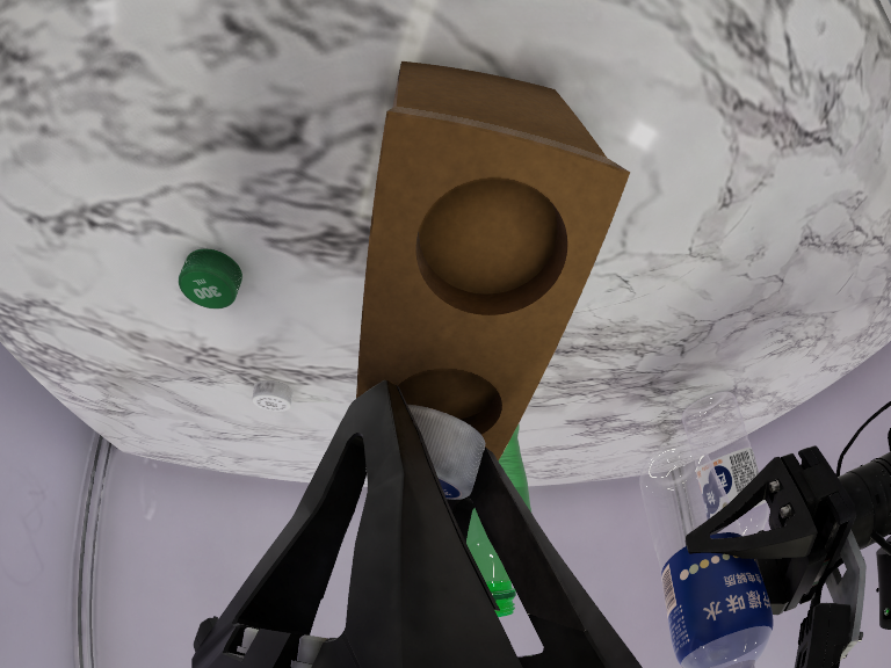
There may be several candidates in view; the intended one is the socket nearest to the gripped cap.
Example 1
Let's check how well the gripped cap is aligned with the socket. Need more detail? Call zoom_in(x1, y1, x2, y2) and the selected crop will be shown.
zoom_in(300, 310, 540, 550)
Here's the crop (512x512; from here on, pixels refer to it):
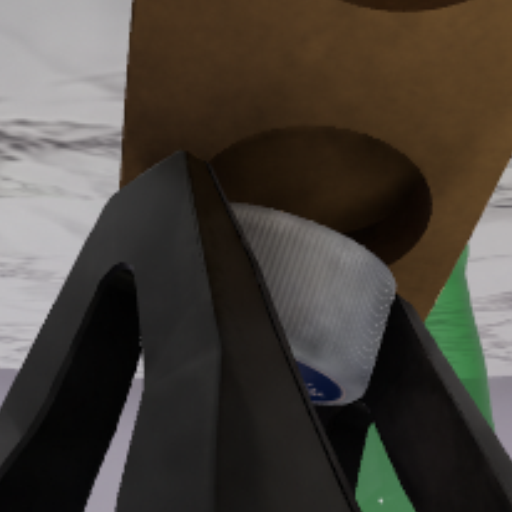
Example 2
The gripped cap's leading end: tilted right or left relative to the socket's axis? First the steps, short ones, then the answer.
Leading end at (282, 260)
10 mm back along its center line: (259, 329)
If it were straight, that would be at (279, 323)
The difference has a component of 20.9 px left
At about 8.06 px/mm, that's 20.9 / 8.06 = 2.6 mm
Its rear end leans asin(2.6 / 10) = 15° that way, so its leading end points right
Answer: right
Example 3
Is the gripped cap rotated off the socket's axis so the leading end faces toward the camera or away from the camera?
toward
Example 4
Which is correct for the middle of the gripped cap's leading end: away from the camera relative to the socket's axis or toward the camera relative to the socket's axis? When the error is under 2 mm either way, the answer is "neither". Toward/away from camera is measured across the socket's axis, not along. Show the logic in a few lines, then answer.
Leading end at (282, 260), socket at (311, 213)
Gap along the axis ≈ 5.9 mm
Pushed straight in, it lands at (284, 226)
Its miss has a component of 13.6 px away from the camera
Scale that way ≈ 4.79 px/mm
Offset = 13.6 / 4.79 = 2.8 mm
Answer: away
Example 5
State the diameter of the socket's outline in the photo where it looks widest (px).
240
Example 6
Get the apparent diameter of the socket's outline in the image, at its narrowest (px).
157
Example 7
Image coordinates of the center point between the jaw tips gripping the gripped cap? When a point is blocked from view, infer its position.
(280, 272)
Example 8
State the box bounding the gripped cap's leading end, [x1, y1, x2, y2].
[173, 200, 396, 308]
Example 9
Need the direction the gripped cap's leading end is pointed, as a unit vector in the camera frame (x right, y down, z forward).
[0.28, -0.77, 0.58]
